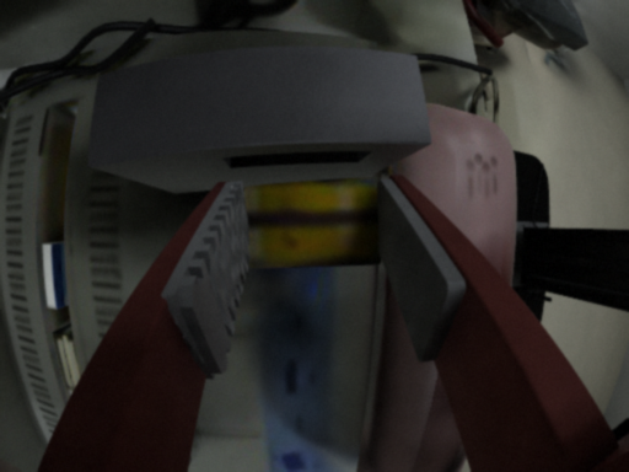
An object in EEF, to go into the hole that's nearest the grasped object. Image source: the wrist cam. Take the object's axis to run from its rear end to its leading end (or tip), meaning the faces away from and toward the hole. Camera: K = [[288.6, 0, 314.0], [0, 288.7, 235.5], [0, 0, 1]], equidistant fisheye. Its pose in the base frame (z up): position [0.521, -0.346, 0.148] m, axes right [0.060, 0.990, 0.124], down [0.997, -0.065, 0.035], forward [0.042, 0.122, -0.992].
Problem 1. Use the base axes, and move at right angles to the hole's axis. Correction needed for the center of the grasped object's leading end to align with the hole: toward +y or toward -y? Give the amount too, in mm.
-y, 3.3 mm
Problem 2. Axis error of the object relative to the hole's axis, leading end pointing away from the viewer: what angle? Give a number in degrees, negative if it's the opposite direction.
-3
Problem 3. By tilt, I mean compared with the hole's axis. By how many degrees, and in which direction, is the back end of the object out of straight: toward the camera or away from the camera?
3°, away from the camera
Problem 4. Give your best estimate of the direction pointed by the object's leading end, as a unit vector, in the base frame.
[-1.00, -0.01, 0.05]
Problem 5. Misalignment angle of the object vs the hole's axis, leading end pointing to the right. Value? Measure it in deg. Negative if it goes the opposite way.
0
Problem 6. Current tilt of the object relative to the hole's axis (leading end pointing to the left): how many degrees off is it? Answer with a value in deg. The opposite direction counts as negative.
0
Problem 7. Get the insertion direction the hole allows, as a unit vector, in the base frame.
[-1.00, 0.00, 0.00]
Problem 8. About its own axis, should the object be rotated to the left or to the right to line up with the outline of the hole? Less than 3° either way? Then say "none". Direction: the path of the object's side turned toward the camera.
right
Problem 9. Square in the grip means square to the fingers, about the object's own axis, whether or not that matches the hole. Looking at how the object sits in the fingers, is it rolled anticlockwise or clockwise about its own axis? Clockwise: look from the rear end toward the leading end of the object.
anticlockwise
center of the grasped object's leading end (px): (310, 182)
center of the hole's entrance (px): (296, 158)
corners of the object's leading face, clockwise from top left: (242, 186), (377, 176), (370, 180), (252, 188)
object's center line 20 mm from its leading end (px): (315, 255)
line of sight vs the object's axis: 84°
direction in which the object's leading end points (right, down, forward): [-0.07, -0.99, -0.09]
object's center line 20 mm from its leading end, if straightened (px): (314, 256)
